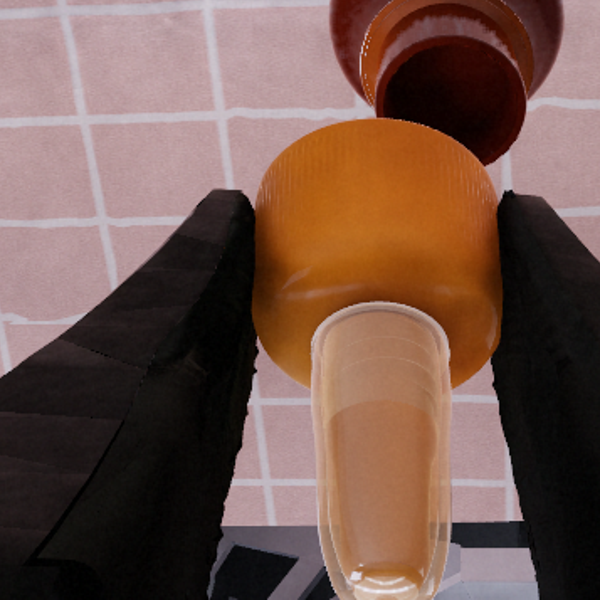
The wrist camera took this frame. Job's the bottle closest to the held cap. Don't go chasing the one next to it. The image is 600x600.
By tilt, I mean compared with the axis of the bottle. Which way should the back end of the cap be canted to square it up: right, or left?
It should be canted left.
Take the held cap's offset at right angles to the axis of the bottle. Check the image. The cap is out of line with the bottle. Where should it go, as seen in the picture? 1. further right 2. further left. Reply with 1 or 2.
1
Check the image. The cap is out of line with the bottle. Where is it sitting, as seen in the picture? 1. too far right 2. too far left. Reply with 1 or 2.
2
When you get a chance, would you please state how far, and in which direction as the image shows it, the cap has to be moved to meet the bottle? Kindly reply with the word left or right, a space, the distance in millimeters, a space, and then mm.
right 10.3 mm
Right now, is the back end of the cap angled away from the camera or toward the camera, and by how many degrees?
Away from the camera, 14 degrees
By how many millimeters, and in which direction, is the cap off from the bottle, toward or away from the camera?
3.0 mm away from the camera
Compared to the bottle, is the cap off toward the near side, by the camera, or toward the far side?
Toward the far side, 3.0 mm.
